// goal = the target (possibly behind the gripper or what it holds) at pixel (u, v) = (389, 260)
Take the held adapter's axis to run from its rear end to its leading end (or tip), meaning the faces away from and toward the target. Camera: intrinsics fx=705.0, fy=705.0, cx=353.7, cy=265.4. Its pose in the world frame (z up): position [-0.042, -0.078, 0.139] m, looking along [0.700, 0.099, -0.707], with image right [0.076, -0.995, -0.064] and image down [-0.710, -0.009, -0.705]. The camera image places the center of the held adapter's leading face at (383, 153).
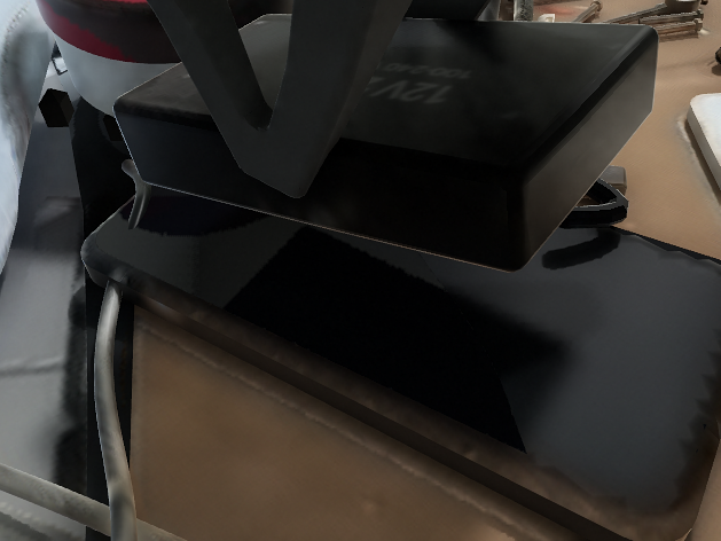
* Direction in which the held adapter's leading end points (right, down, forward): [0.18, 0.79, 0.59]
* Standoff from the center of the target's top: 3.3 cm
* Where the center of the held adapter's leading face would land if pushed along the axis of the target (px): (387, 261)
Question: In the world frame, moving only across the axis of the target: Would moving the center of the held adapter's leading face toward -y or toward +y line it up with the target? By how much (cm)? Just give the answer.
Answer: 0.0 cm
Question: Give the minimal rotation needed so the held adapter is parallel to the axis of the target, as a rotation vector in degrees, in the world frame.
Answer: [7, -7, 0]
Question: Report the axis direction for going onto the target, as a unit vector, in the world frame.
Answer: [0.00, 0.00, -1.00]
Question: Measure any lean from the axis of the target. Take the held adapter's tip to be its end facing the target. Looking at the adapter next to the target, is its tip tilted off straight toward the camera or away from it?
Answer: Its tip is tilted off toward the camera.
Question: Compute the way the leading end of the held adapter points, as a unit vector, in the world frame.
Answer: [-0.13, -0.12, -0.98]
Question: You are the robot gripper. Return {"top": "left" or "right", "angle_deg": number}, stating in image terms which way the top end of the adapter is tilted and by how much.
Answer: {"top": "left", "angle_deg": 6}
